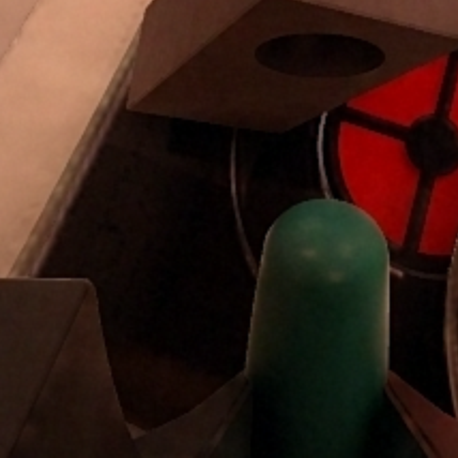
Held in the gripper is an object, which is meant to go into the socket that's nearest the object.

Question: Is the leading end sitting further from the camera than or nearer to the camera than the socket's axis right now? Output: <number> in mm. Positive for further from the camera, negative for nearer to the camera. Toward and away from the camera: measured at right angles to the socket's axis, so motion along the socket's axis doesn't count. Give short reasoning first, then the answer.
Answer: Leading end at [327, 208], socket at [319, 57]
Gap along the axis ≈ 25.8 mm
Pushed straight in, it lands at [330, 66]
Its miss has a component of 8.6 px further from the camera
Scale that way ≈ 1.67 px/mm
Offset = 8.6 / 1.67 = 5.1 mm
Answer: 5.1
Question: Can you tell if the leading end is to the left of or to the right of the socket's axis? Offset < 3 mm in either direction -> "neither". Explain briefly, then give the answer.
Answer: Leading end at [327, 208], socket at [319, 57]
Gap along the axis ≈ 25.8 mm
Pushed straight in, it lands at [330, 66]
Its miss has a component of 11.2 px to the right
Scale that way ≈ 4.99 px/mm
Offset = 11.2 / 4.99 = 2.2 mm
Answer: neither
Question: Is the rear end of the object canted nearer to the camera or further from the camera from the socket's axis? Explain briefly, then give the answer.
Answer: If it were straight, the object would be seen about 82° from end-on
It's seen about 114° from end-on
Its rear end leans 114 - 82 = 32° further from the camera, so its leading end points nearer to the camera
Answer: Further
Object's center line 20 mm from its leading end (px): [322, 322]
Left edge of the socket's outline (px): [254, 55]
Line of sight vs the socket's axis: 71°
